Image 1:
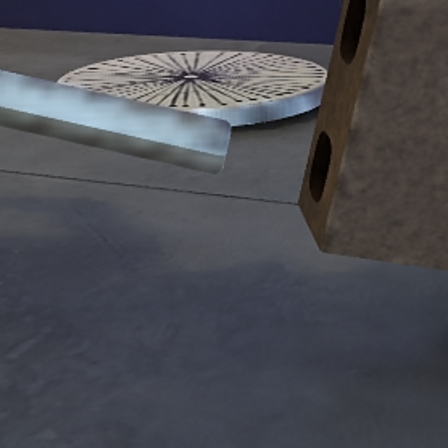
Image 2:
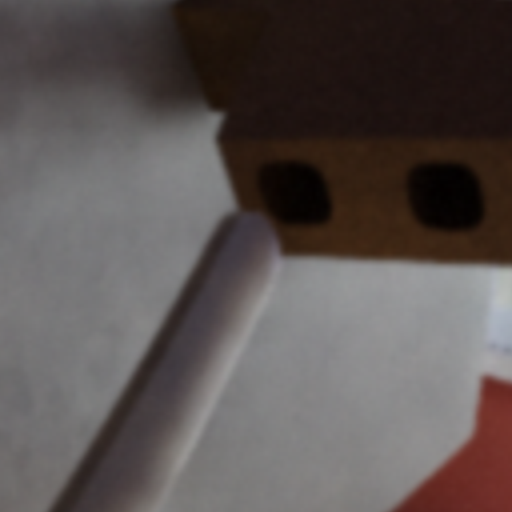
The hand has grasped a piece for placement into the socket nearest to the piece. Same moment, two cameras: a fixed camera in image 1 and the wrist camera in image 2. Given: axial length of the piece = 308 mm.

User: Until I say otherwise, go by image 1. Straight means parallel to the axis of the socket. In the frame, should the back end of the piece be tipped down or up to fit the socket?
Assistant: down
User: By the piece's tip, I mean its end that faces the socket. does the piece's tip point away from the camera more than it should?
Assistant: no
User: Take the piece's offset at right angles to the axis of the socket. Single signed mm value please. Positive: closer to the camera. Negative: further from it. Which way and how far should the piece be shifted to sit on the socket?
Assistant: 5.4
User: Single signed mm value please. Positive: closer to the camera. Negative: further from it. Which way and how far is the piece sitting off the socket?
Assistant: -5.4
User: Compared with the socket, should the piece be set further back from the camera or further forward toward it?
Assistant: Further forward
